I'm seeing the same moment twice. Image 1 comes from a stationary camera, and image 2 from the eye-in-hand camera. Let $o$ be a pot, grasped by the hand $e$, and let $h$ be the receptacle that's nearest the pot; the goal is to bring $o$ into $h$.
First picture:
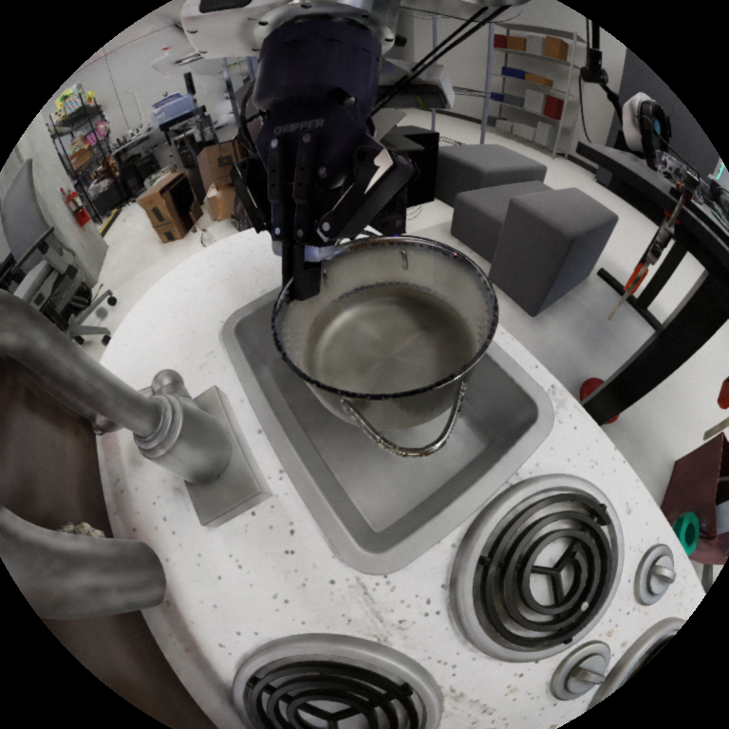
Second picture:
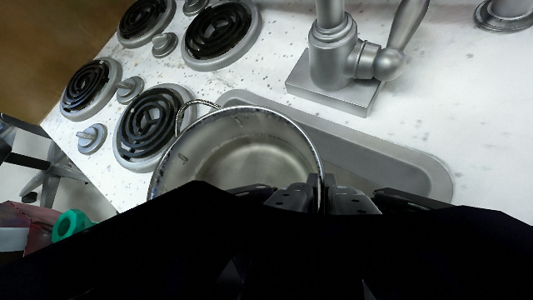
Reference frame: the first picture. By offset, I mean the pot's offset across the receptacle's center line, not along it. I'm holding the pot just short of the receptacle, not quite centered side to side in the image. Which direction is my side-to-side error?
Rightward.
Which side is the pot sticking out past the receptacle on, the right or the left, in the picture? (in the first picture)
right
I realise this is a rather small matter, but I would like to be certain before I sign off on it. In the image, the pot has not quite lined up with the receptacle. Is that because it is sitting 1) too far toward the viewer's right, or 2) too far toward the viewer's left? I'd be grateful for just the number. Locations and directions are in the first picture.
1
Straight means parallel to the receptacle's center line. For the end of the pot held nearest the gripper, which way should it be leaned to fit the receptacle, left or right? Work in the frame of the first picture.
right
